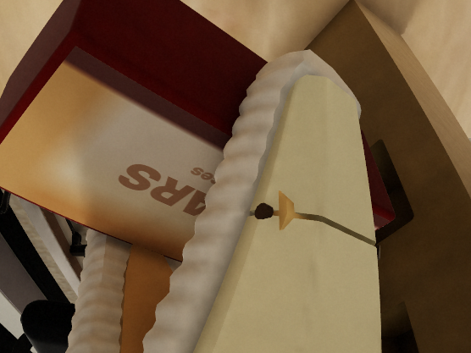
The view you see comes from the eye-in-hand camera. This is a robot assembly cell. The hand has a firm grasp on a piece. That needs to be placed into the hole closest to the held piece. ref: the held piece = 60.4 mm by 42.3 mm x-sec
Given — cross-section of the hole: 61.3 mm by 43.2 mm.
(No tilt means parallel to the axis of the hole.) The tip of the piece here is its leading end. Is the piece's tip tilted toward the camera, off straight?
No.

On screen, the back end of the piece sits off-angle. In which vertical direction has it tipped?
Up

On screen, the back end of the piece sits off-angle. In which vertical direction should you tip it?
Down

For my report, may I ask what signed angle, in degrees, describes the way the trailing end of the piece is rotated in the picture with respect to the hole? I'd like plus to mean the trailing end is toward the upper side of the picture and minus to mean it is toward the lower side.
+2.9°

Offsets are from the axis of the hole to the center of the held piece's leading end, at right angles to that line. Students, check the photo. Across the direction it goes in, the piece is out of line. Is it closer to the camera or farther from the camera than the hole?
Closer

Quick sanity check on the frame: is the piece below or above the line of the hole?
Below
